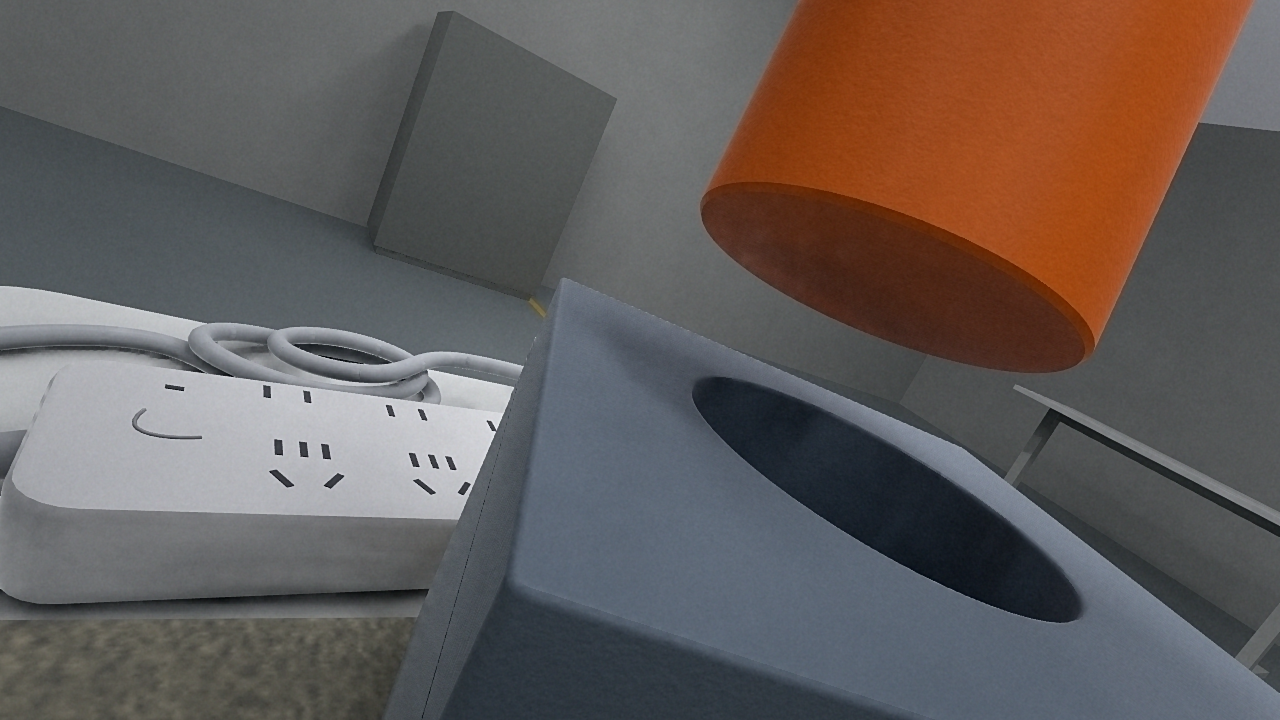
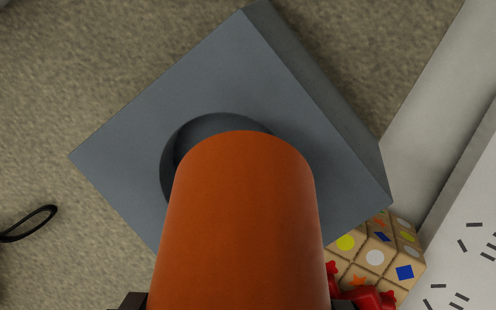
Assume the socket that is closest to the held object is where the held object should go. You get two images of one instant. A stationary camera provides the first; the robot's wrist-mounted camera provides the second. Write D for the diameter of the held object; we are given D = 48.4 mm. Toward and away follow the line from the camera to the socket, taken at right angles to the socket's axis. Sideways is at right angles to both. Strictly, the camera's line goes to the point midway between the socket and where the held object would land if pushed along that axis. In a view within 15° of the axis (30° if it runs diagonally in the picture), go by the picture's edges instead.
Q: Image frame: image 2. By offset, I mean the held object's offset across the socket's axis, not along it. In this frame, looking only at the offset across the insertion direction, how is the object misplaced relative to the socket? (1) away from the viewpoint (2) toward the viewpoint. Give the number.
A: 2

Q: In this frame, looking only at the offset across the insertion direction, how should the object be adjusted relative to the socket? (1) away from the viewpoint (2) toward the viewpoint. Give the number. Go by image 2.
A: 1

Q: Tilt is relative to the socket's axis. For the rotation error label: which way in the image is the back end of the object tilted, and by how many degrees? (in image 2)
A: Right, 12°

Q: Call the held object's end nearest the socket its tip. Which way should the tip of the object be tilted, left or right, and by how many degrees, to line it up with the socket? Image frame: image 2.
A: Right, 12 degrees

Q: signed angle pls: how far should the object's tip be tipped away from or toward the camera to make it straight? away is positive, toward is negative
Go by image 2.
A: +11°

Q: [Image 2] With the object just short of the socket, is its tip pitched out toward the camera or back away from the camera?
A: Out toward the camera

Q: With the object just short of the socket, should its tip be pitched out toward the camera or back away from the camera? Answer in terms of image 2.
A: Back away from the camera

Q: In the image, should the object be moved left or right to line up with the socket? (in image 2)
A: Left
